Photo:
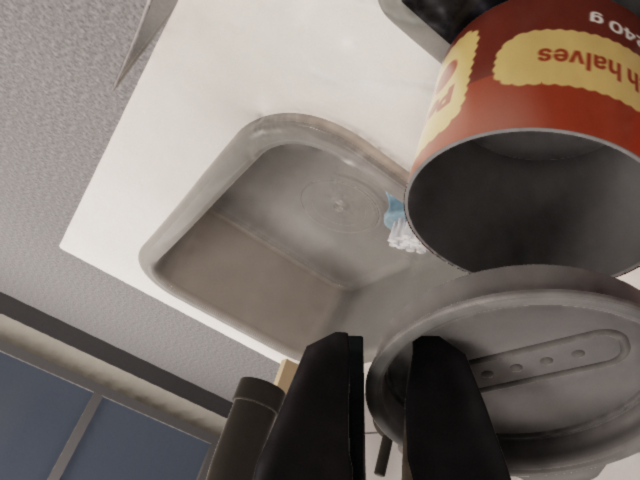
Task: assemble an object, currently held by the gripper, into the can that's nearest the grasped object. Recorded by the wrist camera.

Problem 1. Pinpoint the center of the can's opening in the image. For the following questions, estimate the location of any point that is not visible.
(527, 221)
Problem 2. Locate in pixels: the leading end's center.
(515, 362)
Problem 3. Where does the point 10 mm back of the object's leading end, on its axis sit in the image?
(523, 401)
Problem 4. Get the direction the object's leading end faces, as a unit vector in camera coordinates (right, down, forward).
[0.10, -0.66, 0.75]
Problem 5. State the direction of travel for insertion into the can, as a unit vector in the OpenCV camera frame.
[0.29, -0.80, 0.52]
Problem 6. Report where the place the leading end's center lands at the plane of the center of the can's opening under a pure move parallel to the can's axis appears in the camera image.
(530, 222)
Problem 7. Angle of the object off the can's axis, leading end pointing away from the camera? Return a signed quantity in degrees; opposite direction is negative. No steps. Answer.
13
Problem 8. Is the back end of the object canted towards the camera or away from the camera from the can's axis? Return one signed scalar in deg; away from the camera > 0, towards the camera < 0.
-13
